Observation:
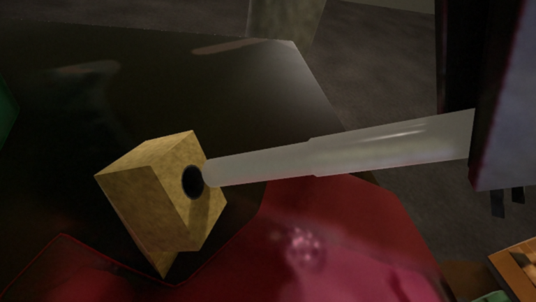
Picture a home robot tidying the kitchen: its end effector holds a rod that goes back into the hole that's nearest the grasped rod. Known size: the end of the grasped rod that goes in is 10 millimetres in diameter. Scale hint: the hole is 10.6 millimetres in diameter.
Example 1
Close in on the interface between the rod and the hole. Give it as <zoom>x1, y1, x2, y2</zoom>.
<zoom>160, 120, 300, 260</zoom>
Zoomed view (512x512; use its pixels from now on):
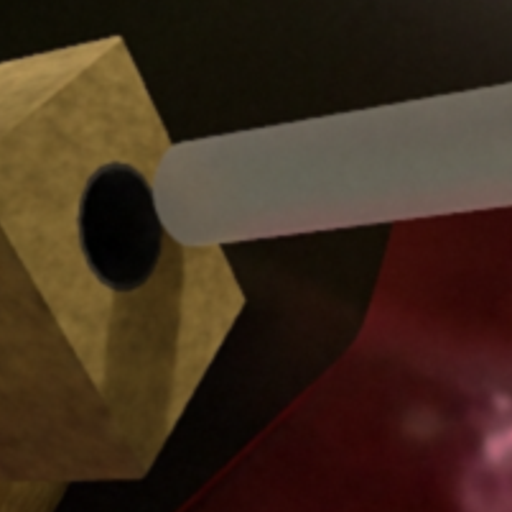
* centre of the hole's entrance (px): (122, 226)
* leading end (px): (179, 195)
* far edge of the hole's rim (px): (157, 220)
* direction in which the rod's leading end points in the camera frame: [-0.92, 0.16, 0.35]
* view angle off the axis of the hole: 52°
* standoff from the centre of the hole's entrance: 2 mm
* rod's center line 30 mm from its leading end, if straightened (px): (478, 149)
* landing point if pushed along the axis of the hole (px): (159, 198)

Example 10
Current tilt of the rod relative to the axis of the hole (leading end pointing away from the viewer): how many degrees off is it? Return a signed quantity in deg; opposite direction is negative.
0

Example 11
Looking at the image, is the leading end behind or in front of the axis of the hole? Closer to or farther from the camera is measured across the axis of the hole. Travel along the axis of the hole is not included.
behind

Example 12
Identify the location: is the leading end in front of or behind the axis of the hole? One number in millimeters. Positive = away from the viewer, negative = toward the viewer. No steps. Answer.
+6

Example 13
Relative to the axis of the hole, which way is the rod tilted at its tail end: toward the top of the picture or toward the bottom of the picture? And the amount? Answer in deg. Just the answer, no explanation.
0°

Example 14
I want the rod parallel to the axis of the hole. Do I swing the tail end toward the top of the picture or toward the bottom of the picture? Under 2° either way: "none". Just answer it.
none
